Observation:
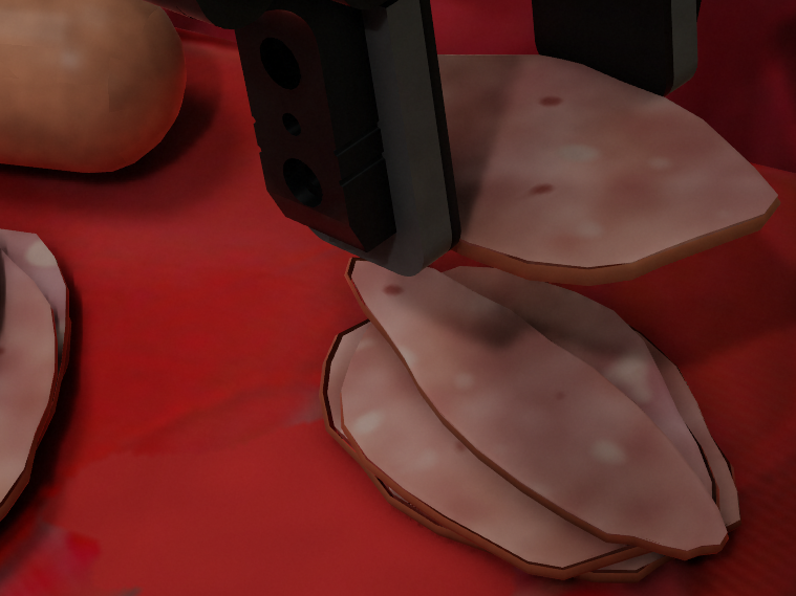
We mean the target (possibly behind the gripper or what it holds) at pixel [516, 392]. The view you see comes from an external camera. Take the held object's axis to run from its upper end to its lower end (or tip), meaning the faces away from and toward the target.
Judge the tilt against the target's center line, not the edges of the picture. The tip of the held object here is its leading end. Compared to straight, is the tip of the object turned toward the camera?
Yes
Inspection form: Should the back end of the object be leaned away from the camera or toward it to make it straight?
The back end should be leaned 10° toward the camera.
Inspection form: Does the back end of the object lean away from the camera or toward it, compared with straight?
The back end leans 10° away from the camera.
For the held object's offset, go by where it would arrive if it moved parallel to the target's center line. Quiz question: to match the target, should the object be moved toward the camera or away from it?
Toward it
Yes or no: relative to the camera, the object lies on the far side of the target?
Yes
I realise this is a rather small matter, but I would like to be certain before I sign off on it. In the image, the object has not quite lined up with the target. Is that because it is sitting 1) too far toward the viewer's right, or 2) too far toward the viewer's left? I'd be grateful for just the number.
1
